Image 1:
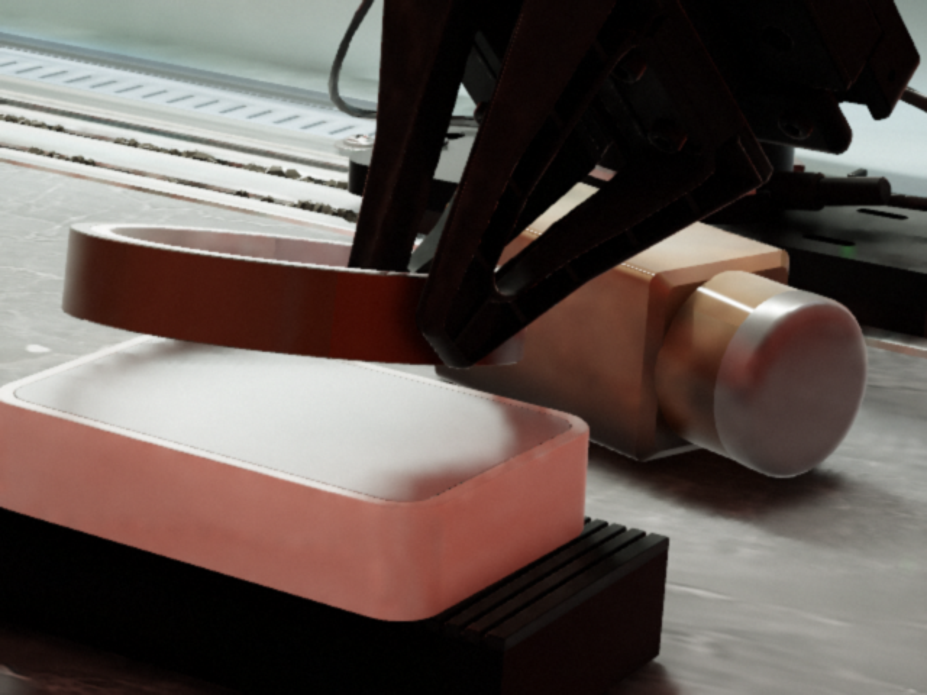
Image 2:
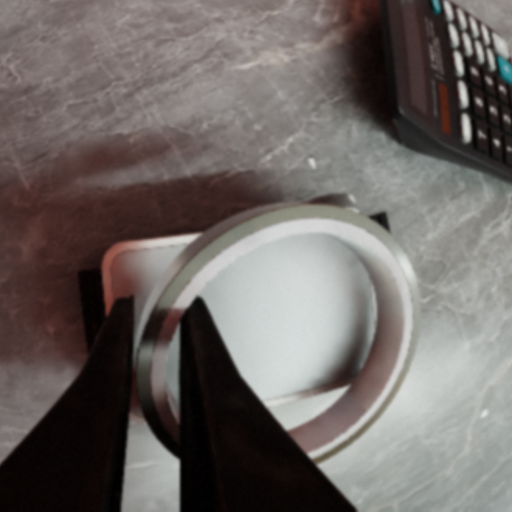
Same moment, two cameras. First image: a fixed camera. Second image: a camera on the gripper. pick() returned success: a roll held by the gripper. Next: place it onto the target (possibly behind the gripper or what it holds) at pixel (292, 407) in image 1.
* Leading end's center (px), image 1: (293, 332)
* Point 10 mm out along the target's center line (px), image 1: (295, 357)
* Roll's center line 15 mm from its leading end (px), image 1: (301, 256)
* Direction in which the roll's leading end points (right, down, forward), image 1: [-0.11, 0.99, 0.09]
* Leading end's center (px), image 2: (279, 342)
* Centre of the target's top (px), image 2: (253, 321)
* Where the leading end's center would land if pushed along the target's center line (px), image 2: (269, 336)
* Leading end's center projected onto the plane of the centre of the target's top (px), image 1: (290, 393)
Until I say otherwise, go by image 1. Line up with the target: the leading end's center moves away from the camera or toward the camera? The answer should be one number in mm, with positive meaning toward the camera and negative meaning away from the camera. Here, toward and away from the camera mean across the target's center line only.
8.4
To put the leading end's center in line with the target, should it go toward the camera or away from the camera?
Toward
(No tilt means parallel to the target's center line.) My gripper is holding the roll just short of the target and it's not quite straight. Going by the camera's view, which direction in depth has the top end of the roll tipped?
Away from the camera
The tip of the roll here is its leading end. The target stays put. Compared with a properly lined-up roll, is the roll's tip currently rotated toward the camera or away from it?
The tip is rotated 12° toward the camera.
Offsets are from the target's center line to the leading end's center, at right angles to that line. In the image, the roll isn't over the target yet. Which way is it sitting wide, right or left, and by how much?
Left, 0.6 mm
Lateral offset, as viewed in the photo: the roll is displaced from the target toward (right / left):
Left
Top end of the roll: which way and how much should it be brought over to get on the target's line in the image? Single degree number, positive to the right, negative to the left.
-3°
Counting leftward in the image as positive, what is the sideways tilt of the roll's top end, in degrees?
-3°
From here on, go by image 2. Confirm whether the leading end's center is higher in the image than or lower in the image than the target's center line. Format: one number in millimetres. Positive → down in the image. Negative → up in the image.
6.0
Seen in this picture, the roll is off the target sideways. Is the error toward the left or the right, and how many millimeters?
Toward the right, 5.9 mm
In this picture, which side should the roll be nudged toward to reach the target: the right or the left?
It should be nudged toward the left.
